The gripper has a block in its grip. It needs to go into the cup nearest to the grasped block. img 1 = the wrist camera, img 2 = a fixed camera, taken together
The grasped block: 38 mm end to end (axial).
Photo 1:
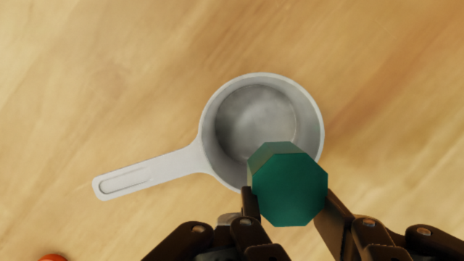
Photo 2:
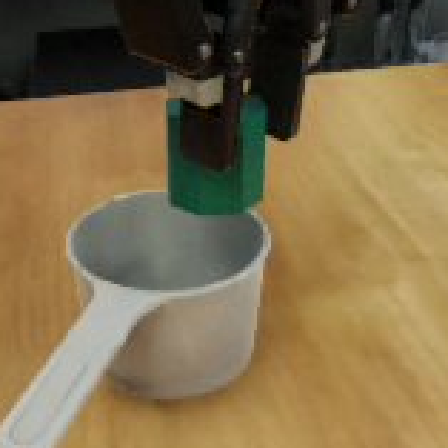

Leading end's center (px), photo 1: [277, 171]
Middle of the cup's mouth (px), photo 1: [260, 136]
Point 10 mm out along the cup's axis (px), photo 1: [262, 138]
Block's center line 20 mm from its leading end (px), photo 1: [283, 180]
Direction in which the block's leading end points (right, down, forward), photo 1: [-0.02, -0.11, 0.99]
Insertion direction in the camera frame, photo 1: [0.02, -0.13, 0.99]
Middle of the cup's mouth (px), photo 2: [167, 236]
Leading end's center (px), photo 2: [214, 194]
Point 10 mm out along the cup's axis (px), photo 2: [166, 215]
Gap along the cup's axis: 22.2 mm
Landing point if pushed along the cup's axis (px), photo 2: [214, 241]
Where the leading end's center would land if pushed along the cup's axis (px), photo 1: [273, 162]
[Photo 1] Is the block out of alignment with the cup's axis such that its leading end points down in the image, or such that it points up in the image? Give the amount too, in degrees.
1 deg down
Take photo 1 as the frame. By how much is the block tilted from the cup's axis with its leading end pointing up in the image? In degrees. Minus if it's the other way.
-1
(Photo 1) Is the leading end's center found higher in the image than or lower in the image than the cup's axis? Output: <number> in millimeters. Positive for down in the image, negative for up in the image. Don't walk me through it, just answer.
18.5
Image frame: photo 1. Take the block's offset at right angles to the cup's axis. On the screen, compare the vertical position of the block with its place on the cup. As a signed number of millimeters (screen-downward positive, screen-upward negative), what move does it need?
-18.5 mm
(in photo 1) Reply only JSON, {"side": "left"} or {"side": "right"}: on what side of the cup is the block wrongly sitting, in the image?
{"side": "right"}
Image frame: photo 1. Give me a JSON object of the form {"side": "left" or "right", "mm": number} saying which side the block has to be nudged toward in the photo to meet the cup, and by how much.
{"side": "left", "mm": 8.8}
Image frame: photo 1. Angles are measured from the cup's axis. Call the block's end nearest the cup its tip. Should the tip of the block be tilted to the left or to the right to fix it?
The tip should be tilted to the right.
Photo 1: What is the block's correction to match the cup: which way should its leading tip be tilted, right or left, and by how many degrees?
Right, 2 degrees
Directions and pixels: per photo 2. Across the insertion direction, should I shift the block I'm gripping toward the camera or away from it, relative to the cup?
I should shift it away from the camera.
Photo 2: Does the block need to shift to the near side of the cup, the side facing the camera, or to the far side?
far
